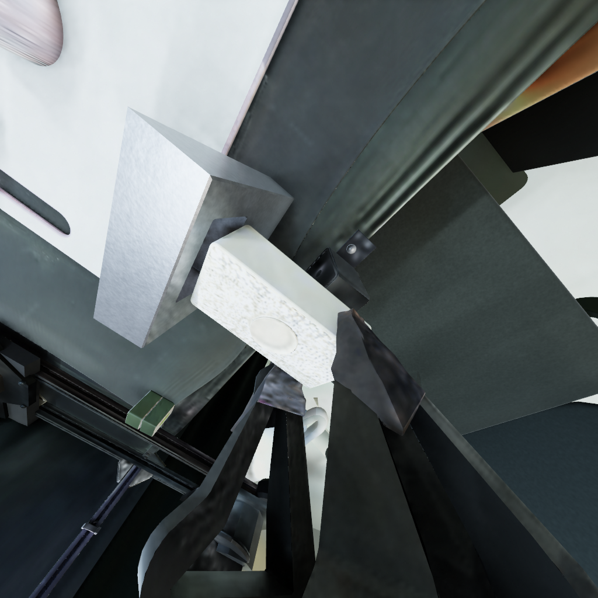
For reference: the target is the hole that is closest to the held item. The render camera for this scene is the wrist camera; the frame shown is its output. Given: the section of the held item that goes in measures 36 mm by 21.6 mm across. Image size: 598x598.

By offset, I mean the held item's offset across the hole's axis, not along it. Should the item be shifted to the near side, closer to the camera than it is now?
No
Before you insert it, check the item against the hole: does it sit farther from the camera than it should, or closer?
Closer
